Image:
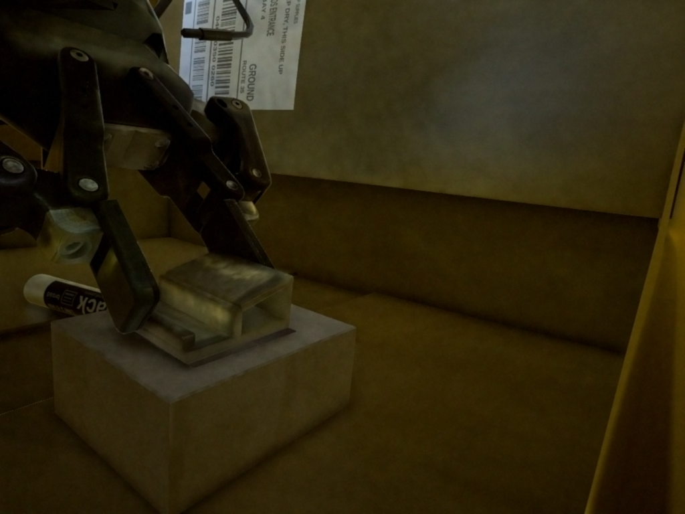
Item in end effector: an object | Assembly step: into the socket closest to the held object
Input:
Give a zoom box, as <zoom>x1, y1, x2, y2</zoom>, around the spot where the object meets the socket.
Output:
<zoom>50, 100, 420, 470</zoom>
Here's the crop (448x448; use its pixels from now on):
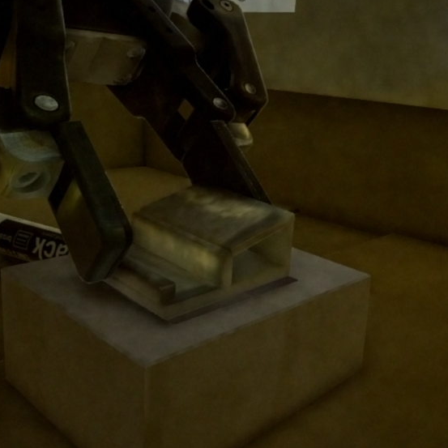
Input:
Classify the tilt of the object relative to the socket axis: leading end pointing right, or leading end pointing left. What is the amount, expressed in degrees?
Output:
0°
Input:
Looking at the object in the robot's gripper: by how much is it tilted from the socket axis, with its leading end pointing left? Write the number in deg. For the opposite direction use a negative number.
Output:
0
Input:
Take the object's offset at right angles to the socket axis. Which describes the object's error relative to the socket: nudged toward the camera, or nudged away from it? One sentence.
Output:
It's nudged toward the camera.
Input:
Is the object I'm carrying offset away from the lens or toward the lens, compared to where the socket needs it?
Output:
It's offset toward the lens.
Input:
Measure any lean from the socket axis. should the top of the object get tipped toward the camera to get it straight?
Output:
no
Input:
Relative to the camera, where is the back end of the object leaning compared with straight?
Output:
Toward the camera
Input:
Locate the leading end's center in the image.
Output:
(186, 270)
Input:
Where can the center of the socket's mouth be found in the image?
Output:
(193, 276)
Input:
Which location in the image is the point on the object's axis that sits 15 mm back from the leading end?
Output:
(187, 221)
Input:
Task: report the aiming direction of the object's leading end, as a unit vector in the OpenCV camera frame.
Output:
[-0.11, 0.96, 0.24]
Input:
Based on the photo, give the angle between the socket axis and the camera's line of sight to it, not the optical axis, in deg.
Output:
68°
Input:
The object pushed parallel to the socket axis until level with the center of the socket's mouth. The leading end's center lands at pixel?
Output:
(186, 278)
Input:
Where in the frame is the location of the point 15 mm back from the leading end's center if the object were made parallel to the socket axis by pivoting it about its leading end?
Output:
(187, 220)
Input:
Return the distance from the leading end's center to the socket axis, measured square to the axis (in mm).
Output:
3 mm
